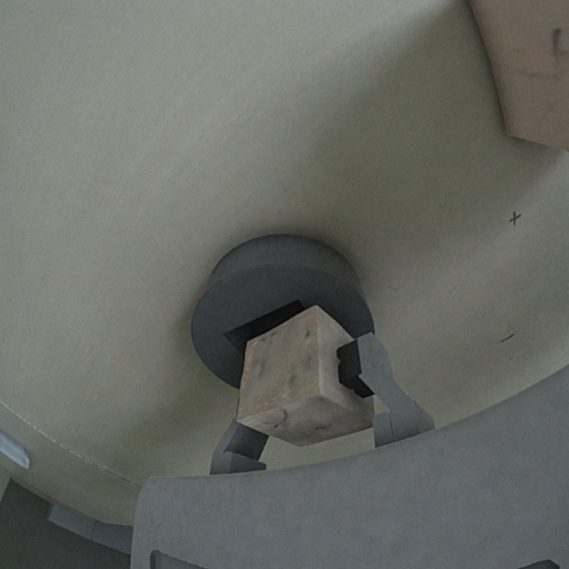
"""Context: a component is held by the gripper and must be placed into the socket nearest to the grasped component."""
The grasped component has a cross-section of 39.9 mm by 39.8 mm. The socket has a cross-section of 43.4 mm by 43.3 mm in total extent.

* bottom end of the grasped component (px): [307, 345]
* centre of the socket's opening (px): [282, 346]
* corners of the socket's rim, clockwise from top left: [222, 333], [298, 298], [338, 356], [269, 382]
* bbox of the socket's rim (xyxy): [222, 298, 338, 382]
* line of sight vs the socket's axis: 45 deg
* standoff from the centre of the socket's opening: 8.1 mm
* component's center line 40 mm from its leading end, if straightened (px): [310, 419]
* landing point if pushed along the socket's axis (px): [307, 334]
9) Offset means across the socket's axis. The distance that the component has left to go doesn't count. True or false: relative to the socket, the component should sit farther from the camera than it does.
True
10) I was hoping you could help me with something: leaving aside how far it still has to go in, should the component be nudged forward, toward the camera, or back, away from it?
back
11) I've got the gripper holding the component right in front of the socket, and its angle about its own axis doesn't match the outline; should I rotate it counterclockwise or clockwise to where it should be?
Rotate it 10° clockwise.
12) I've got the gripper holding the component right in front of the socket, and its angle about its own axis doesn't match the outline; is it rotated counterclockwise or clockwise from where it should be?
It's rotated 10° counterclockwise from where it should be.
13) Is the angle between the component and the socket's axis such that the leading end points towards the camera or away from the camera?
towards
